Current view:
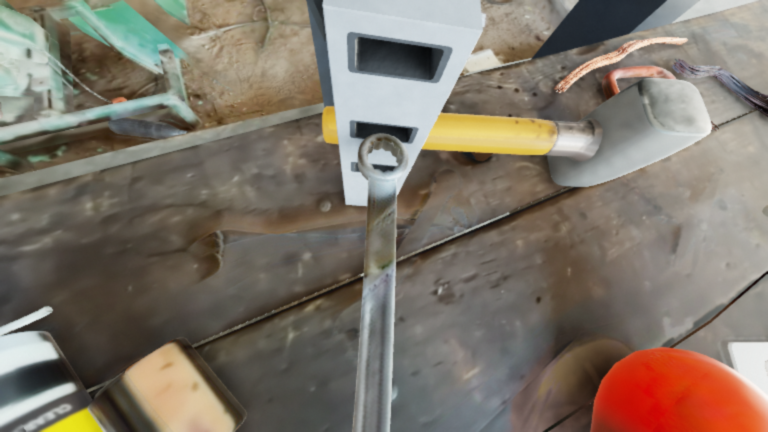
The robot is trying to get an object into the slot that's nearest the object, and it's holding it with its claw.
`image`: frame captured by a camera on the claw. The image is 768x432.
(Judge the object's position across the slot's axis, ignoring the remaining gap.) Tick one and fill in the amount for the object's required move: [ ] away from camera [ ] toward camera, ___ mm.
Toward camera, 3.5 mm
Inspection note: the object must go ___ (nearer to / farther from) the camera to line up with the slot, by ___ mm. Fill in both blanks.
Nearer to, 3.5 mm
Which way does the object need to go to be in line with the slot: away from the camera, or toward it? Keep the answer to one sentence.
It needs to go toward the camera.
